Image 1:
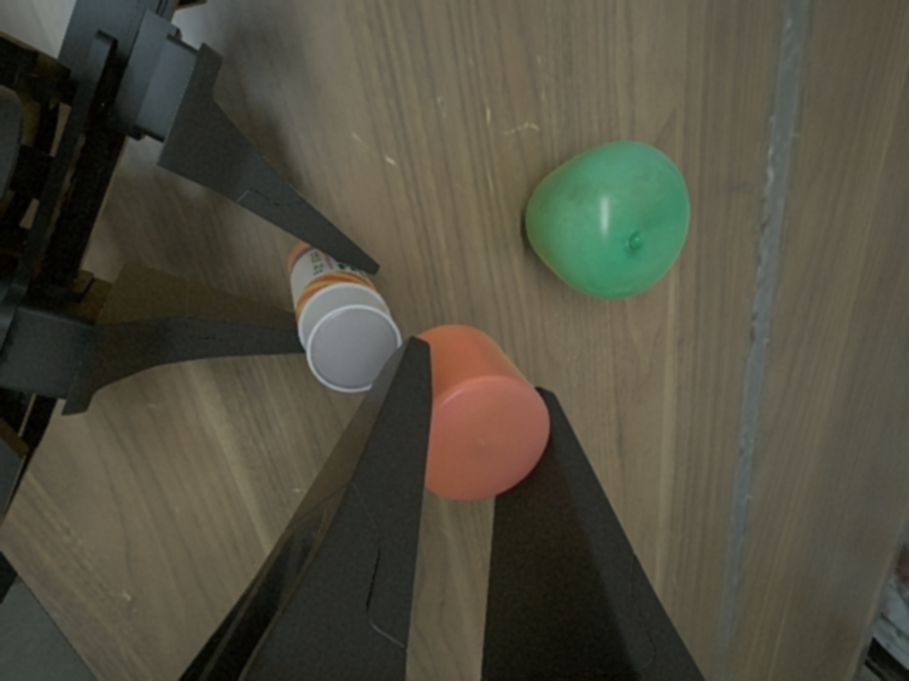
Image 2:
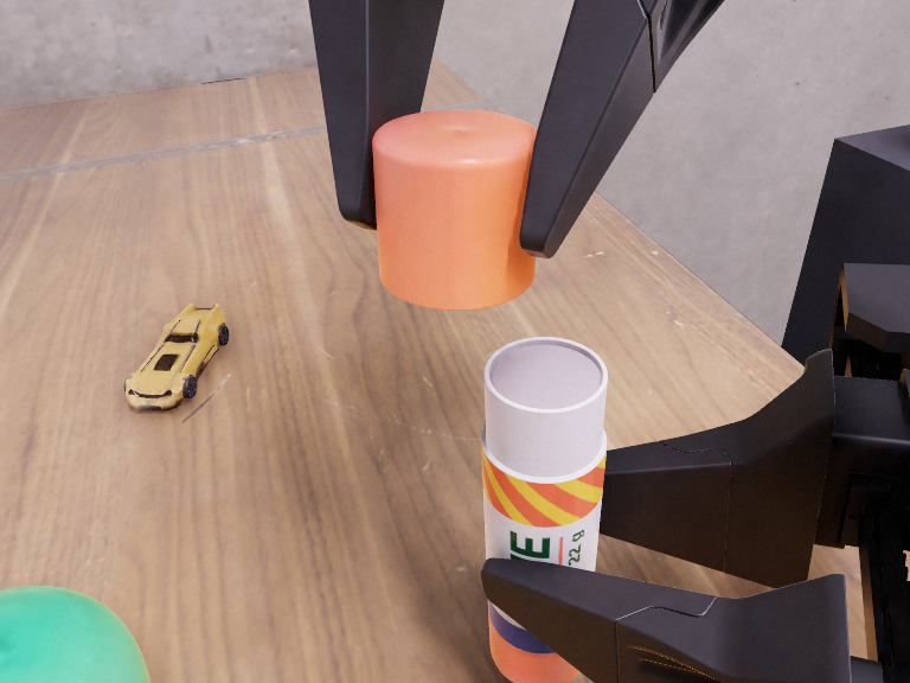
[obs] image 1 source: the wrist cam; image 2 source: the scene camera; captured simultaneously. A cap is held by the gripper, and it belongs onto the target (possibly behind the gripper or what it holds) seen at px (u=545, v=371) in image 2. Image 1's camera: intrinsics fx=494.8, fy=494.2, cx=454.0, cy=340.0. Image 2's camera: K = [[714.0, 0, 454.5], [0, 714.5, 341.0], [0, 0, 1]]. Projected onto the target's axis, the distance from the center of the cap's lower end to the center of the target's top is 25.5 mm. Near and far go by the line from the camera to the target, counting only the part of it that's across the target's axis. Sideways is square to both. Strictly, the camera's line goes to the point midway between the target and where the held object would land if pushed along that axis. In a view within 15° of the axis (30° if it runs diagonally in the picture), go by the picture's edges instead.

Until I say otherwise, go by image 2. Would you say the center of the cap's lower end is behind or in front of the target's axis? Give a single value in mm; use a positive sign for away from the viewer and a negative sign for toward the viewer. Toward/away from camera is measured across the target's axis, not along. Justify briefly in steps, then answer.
Image 2: leading end at (457, 271), target at (545, 371)
Image 1: leading end at (447, 380), target at (355, 350)
Let g be the gap along the axis, d the offset away from image 2's camera, and s the offset to the right in image 2
s ≈ -16.2 mm
In image 2 it looks 17.2 mm out along the axis: 0.79 g + 0.61 d + 0.04 s = 17.2
In image 1 it looks 14.1 mm out along the axis: 0.41 g + 0.81 d - 0.41 s = 14.1
Solving: g = 25.4 mm, d = -3.7 mm
So: -3.7
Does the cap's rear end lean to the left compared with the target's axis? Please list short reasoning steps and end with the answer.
Leading end at (457, 271)
20 mm back along its center line: (457, 161)
If it were straight, that would be at (450, 162)
The difference has a component of 6.5 px to the right
At about 6.19 px/mm, that's 6.5 / 6.19 = 1.1 mm
Its rear end leans asin(1.1 / 20) = 3° that way, so its leading end points to the left
So: no
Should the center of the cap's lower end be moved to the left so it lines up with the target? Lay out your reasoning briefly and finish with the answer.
Leading end at (457, 271), target at (545, 371)
Gap along the axis ≈ 25.5 mm
Pushed straight on, it lands at (463, 384)
Its miss has a component of 81.7 px to the left
Scale that way ≈ 5.04 px/mm
Offset = 81.7 / 5.04 = 16.2 mm
So: no
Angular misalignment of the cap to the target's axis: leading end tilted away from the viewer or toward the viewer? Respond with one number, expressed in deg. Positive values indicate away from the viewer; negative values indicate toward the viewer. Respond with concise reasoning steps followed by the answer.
If it were straight, the cap would be seen about 61° from end-on
It's seen about 62° from end-on
Its rear end leans 62 - 61 = 1° away from the viewer, so its leading end points toward the viewer
So: -1
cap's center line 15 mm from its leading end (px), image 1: (467, 415)
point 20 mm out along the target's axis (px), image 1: (369, 384)
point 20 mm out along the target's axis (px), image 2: (547, 285)
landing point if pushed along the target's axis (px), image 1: (417, 339)
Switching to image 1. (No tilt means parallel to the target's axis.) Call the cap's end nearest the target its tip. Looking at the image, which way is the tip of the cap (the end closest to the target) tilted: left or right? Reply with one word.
right
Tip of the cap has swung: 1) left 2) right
2
